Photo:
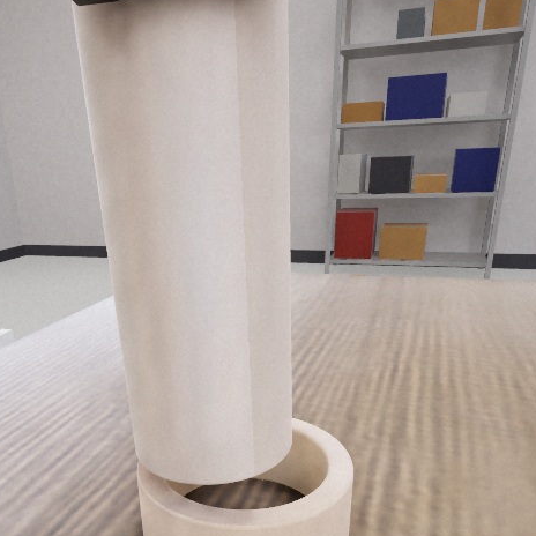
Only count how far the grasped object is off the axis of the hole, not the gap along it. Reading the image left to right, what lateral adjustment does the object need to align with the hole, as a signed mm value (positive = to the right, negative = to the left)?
+6 mm
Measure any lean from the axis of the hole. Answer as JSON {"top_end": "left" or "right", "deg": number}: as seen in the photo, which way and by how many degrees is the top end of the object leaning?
{"top_end": "left", "deg": 2}
